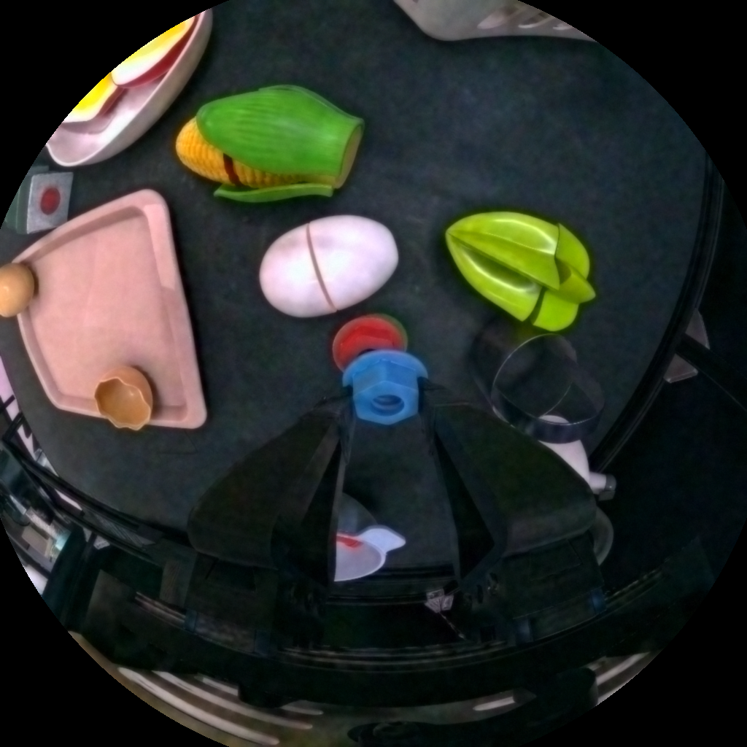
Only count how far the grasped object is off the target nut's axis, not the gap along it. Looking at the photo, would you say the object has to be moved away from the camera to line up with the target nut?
No
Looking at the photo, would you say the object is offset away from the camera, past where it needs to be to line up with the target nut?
Yes
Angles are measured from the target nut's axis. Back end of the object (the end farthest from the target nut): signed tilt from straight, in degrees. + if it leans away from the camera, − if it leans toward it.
14°
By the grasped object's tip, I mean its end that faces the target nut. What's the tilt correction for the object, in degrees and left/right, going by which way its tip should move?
5° left
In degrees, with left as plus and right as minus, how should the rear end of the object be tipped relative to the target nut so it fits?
-5°
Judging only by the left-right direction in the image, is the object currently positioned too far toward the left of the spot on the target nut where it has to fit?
No
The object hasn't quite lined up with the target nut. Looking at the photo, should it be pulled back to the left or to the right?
It should be pulled back to the left.
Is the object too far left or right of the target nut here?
right
